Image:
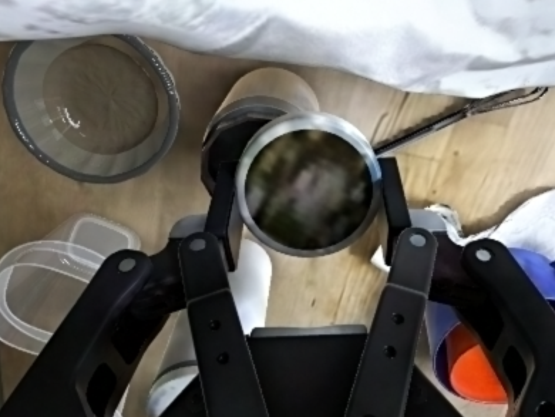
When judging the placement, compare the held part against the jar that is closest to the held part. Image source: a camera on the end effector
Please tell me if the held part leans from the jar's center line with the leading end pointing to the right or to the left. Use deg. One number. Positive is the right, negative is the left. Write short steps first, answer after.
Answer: Leading end at (309, 180)
10 mm back along its center line: (309, 190)
If it were straight, that would be at (309, 192)
The difference has a component of 0.0 px to the left
At about 2.74 px/mm, that's 0.0 / 2.74 = 0.0 mm
Its rear end leans asin(0.0 / 10) = 0° that way
Answer: 0
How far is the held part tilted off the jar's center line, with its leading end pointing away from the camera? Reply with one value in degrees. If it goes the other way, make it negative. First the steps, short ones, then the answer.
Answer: If it were straight, the held part would be seen about 27° from end-on
It's seen about 21° from end-on
Its rear end leans 27 - 21 = 6° nearer to the camera, so its leading end points further from the camera
Answer: 6
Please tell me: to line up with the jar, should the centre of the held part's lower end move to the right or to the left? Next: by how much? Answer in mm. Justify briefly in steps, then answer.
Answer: Leading end at (309, 180), jar at (258, 172)
Gap along the axis ≈ 15.3 mm
Pushed straight on, it lands at (308, 163)
Its miss has a component of 48.8 px to the right
Scale that way ≈ 2.41 px/mm
Offset = 48.8 / 2.41 = 20.2 mm
Answer: left, 20.2 mm
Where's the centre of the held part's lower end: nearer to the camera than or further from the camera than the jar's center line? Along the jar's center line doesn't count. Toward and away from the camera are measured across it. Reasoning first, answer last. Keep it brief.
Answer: Leading end at (309, 180), jar at (258, 172)
Gap along the axis ≈ 15.3 mm
Pushed straight on, it lands at (308, 163)
Its miss has a component of 13.4 px nearer to the camera
Scale that way ≈ 2.17 px/mm
Offset = 13.4 / 2.17 = 6.2 mm
Answer: nearer
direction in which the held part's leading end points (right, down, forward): [-0.07, -0.32, 0.95]
